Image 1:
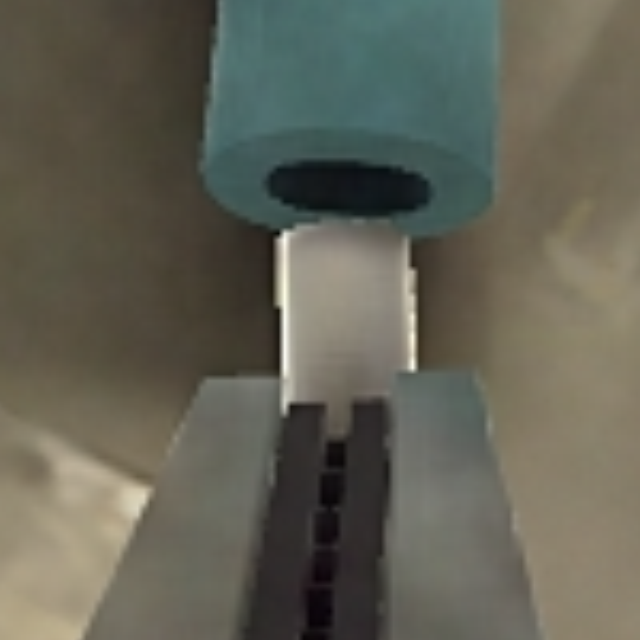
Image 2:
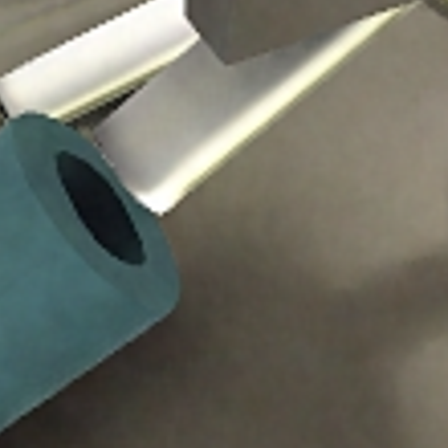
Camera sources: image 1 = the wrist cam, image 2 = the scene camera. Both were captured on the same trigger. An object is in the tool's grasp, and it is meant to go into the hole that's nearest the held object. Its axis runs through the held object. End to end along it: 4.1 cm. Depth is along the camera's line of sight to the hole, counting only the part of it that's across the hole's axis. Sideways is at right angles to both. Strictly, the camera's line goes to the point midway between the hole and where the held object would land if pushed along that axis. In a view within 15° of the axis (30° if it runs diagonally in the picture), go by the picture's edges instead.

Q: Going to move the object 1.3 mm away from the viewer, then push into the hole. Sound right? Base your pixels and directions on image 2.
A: Not yet. Swing the object's rear end 8.0° toward the viewer, pivoting on its leading end. Then make that move, and slide it straight in.
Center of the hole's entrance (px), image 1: [348, 189]
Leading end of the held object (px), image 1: [343, 233]
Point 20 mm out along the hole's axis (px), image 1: [328, 501]
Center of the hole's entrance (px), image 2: [100, 207]
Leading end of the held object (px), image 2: [124, 174]
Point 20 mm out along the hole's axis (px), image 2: [309, 39]
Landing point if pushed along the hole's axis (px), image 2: [89, 202]
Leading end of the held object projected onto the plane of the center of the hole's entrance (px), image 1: [347, 179]
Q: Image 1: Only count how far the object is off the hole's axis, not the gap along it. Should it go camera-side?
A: No.
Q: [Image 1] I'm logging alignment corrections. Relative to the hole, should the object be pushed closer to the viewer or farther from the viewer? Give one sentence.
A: It should be pushed farther from the viewer.
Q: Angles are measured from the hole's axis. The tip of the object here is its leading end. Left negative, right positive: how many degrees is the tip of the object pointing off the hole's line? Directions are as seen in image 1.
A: -5.6°
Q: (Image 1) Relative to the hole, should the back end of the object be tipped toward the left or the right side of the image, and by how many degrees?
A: Toward the left side, 5.6 degrees
